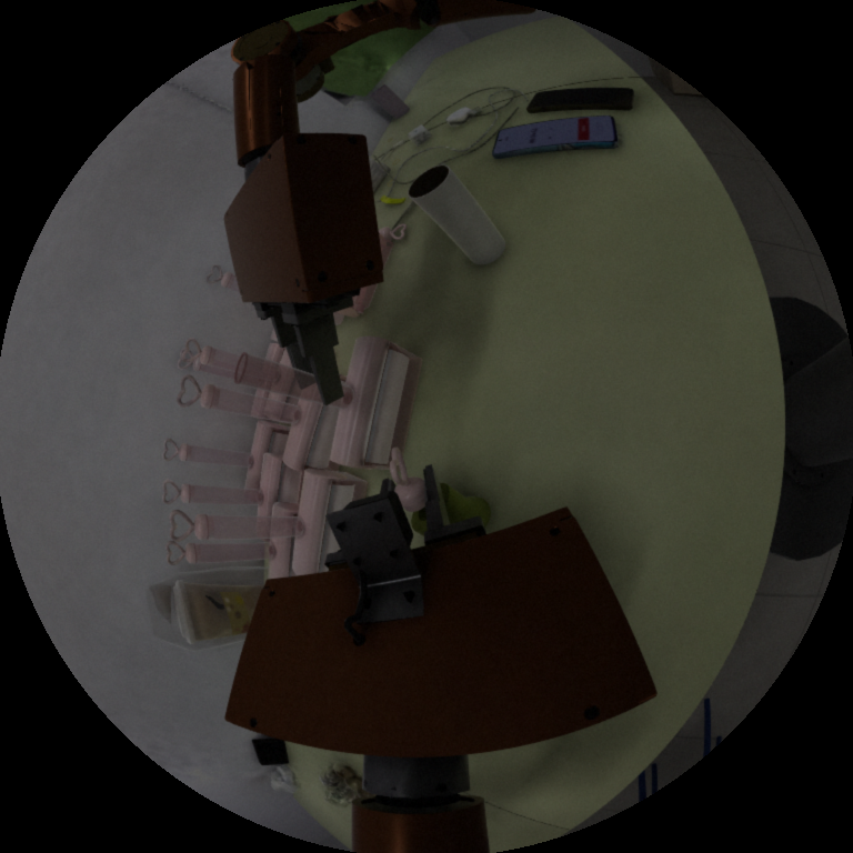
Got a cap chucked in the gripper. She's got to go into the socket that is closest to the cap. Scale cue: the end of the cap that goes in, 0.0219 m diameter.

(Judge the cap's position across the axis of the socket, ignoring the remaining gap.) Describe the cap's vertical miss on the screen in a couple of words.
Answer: Too far down
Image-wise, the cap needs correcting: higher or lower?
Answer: Higher
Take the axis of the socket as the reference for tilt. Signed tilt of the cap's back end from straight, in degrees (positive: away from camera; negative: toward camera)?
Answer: -17°
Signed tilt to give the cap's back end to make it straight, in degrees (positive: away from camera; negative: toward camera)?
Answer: +17°
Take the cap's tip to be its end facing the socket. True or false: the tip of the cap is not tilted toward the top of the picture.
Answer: True
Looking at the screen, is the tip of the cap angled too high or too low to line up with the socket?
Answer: Too low
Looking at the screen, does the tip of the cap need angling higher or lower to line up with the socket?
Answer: Higher
